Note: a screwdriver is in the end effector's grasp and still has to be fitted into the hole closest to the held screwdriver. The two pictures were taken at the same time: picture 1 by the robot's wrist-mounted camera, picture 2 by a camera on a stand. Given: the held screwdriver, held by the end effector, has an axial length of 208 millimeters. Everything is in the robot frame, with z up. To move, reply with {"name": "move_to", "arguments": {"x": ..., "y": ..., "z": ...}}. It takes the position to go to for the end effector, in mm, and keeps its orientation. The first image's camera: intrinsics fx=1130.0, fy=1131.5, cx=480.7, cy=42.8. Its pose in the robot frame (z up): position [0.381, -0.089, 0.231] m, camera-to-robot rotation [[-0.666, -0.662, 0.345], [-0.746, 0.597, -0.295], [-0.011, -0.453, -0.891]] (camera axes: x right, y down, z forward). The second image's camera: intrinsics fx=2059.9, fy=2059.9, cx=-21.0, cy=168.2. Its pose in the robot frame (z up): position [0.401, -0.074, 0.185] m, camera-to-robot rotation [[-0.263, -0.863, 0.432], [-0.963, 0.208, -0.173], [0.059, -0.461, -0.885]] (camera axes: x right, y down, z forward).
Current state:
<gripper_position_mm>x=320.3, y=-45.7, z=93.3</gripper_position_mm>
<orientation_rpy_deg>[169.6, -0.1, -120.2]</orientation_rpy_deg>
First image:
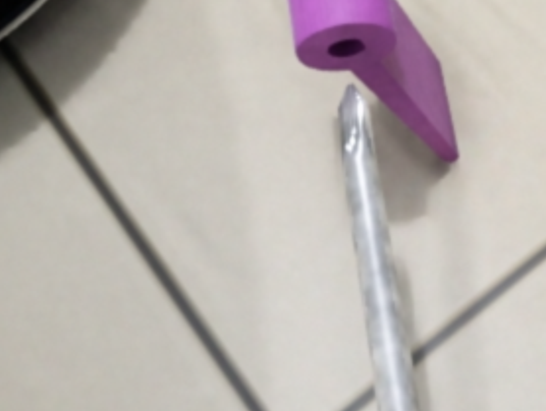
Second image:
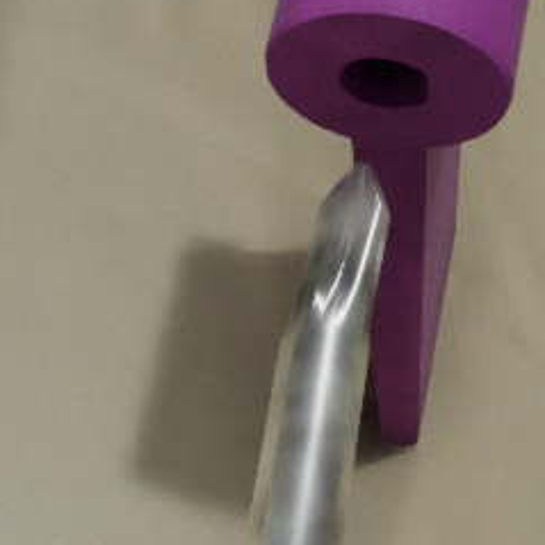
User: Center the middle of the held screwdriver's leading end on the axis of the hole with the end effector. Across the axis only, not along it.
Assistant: {"name": "move_to", "arguments": {"x": 320.1, "y": -46.0, "z": 93.3}}
